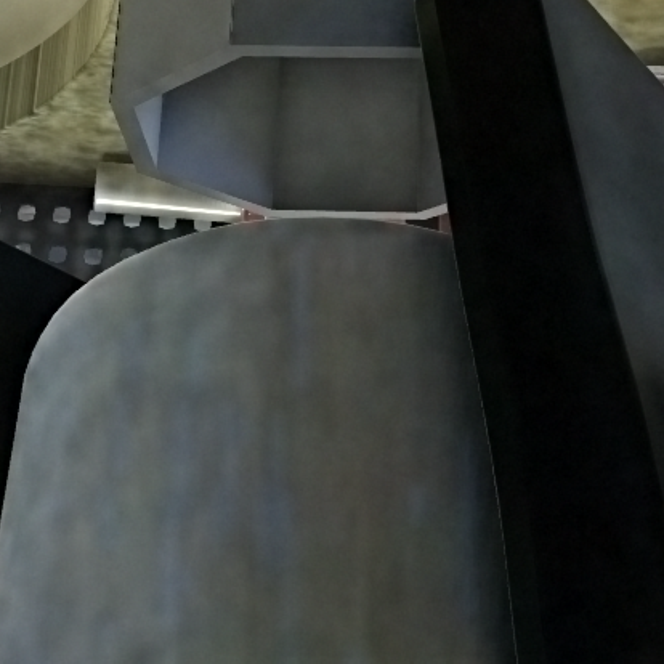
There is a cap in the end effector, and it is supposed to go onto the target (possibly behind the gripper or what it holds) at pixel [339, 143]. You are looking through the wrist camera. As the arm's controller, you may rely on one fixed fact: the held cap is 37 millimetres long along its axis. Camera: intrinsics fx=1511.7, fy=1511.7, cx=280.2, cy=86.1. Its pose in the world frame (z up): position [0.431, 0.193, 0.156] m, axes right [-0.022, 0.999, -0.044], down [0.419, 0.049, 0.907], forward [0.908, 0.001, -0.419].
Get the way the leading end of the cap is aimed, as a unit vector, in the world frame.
[0.35, 0.02, -0.94]
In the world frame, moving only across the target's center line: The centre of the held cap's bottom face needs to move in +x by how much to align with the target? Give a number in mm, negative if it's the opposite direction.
-0.2
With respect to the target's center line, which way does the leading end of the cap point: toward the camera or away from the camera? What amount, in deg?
away, 21°
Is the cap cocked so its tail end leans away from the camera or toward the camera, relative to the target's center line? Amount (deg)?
toward, 21°
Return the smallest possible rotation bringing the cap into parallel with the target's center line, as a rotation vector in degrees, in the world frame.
[-1, 21, 0]
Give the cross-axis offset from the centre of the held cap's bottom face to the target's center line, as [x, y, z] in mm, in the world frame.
[-0.2, 0.5, 0.0]
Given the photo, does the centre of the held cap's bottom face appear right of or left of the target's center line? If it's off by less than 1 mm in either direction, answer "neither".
neither
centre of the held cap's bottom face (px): [324, 386]
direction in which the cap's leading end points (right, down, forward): [0.05, -0.70, 0.71]
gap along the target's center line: 15.8 mm
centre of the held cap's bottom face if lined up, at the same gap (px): [331, 385]
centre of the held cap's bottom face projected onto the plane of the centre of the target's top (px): [331, 143]
